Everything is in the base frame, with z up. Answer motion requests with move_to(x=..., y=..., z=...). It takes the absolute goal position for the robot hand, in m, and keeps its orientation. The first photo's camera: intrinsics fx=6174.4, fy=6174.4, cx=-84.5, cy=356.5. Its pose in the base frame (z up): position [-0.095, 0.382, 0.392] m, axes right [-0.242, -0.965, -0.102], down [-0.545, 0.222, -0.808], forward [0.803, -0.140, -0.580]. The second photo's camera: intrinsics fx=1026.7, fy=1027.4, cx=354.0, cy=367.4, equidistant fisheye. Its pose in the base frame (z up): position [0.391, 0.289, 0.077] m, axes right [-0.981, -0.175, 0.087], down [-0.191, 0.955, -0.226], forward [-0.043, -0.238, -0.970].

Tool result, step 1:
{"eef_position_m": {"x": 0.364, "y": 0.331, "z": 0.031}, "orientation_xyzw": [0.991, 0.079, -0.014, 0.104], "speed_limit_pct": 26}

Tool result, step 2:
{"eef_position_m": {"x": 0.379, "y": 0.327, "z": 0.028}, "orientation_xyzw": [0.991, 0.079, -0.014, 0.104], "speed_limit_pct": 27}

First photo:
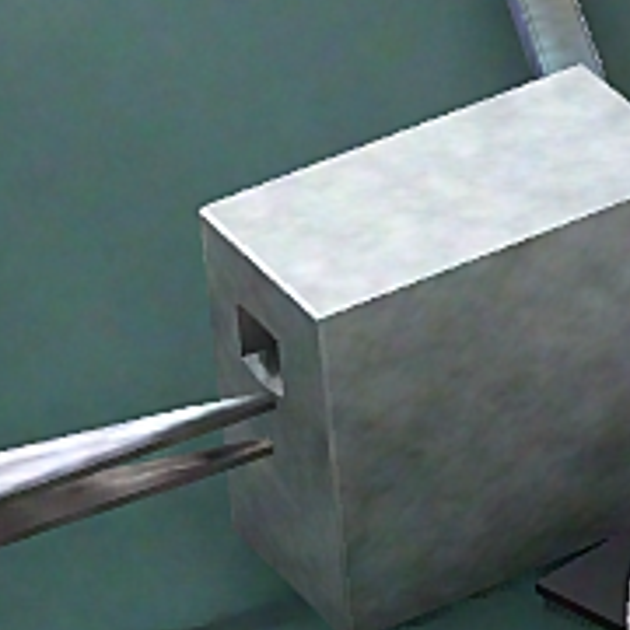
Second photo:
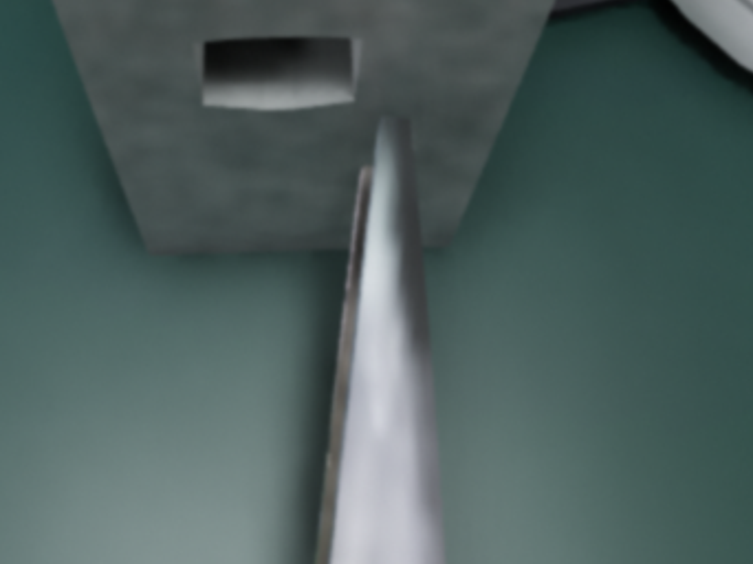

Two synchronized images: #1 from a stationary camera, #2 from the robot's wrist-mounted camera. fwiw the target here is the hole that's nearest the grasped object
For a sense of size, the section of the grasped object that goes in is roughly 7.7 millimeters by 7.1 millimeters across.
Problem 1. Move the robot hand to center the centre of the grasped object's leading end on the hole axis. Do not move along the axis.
move_to(x=0.385, y=0.328, z=0.032)
